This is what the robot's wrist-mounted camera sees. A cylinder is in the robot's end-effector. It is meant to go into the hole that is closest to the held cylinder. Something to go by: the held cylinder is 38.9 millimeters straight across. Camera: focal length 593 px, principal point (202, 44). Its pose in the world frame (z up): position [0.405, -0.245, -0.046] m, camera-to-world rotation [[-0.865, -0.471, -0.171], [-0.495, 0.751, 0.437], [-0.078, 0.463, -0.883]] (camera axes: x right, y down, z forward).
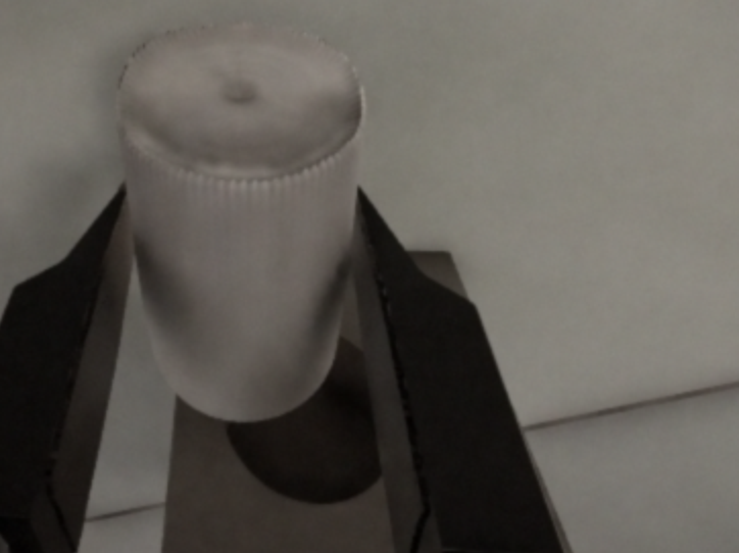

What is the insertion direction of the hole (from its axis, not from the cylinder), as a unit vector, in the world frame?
[-0.52, 0.85, 0.00]

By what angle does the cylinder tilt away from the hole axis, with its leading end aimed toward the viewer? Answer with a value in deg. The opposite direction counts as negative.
-7

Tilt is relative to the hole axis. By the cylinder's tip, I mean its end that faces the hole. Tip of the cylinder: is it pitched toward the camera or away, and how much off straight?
Away, 7°

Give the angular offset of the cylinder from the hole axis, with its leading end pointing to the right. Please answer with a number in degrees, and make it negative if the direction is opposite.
0

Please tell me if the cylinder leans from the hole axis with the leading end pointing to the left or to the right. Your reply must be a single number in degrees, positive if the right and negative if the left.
0

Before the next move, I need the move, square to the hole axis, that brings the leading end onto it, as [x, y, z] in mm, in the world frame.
[-12.5, -7.6, -0.6]
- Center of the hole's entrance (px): (307, 402)
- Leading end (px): (242, 325)
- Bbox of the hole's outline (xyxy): [221, 325, 397, 504]
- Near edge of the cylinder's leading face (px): (232, 425)
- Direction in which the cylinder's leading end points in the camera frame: [0.05, 0.82, 0.57]
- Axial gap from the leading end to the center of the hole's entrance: 25.8 mm
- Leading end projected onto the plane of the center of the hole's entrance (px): (242, 401)
